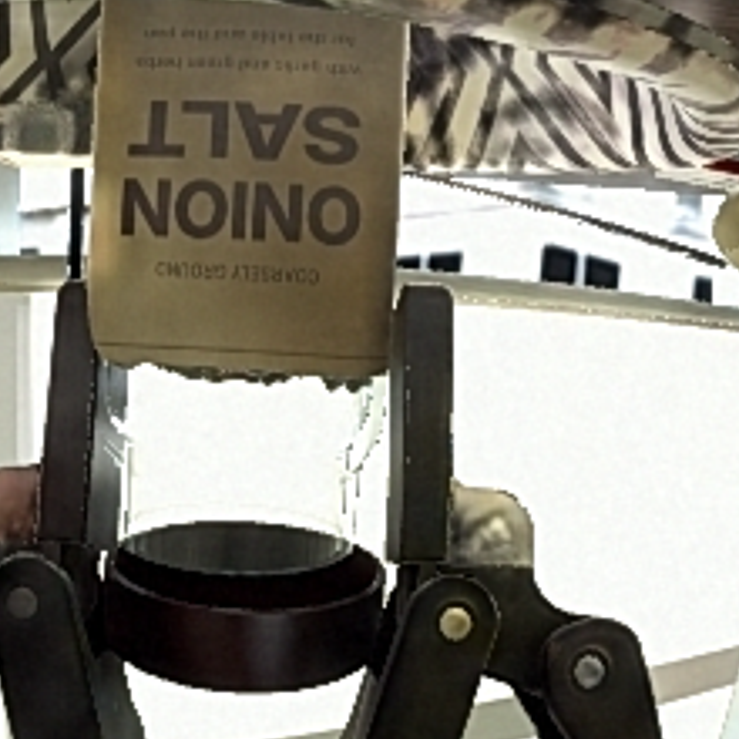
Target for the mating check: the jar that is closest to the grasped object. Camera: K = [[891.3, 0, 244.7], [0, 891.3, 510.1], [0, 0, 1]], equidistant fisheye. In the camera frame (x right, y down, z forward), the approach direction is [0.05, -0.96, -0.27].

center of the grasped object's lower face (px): (245, 559)
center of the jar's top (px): (233, 534)
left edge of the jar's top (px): (113, 527)
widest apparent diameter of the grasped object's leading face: 282 px
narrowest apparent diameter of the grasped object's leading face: 94 px
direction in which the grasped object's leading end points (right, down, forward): [0.05, -0.96, -0.27]
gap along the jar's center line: 2.4 mm
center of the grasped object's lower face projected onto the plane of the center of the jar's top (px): (246, 545)
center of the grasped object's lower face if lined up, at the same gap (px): (233, 548)
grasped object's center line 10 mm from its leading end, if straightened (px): (242, 619)
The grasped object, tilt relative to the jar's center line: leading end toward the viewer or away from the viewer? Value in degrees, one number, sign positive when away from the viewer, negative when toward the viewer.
0
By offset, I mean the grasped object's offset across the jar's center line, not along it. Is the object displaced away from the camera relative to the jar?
No
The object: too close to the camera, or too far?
Too close
